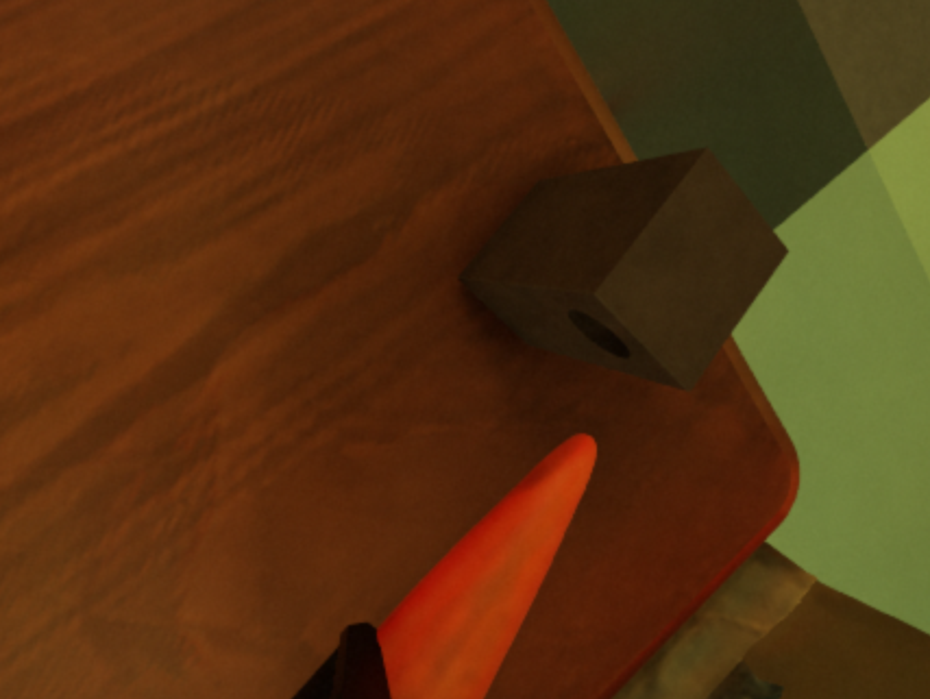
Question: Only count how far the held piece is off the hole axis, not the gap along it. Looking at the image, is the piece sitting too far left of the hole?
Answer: No
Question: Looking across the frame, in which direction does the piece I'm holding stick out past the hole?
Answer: To the right.
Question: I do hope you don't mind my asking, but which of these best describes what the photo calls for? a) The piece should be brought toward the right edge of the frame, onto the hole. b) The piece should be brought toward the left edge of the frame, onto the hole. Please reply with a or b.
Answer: b
